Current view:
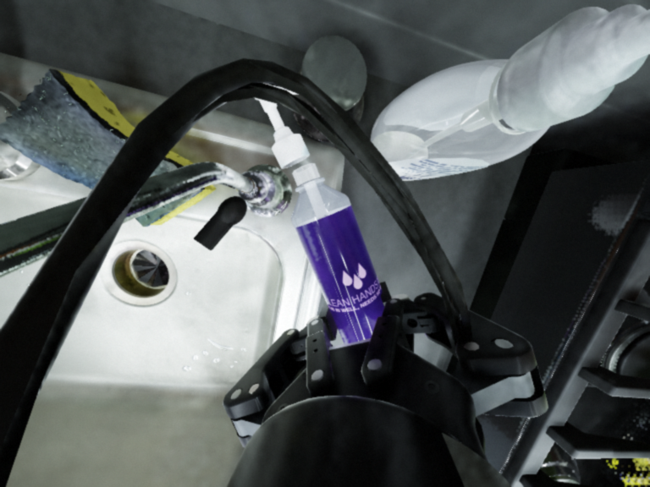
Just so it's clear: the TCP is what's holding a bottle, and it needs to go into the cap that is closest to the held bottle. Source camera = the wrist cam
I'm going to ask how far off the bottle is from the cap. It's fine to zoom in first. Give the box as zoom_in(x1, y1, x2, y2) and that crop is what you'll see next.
zoom_in(260, 110, 370, 220)
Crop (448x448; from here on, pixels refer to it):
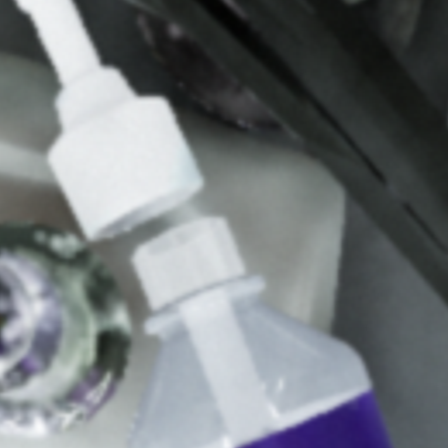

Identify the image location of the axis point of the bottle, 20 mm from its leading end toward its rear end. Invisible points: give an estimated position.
[219, 343]

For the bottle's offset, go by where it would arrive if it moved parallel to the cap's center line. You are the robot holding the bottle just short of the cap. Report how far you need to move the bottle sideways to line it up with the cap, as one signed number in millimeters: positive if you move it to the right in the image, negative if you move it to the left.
-3 mm

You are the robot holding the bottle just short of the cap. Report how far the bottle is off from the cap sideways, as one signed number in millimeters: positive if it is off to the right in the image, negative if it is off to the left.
+3 mm

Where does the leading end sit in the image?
[178, 238]

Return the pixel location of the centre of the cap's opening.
[145, 211]

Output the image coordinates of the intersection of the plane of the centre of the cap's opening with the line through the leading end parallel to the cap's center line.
[160, 199]

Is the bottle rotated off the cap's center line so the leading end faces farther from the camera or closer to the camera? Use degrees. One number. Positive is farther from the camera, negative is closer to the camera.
+6

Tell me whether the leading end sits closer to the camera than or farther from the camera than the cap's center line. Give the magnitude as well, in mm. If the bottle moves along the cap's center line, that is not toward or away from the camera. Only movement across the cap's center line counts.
Can't tell exactly from this view: probably between 19 mm closer and 0 mm. A closer look or another angle would help.

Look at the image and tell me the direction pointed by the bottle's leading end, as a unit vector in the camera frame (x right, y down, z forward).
[-0.37, -0.91, -0.19]

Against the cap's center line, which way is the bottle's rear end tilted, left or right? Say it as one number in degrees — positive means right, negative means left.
-3

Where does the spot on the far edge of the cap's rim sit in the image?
[148, 218]
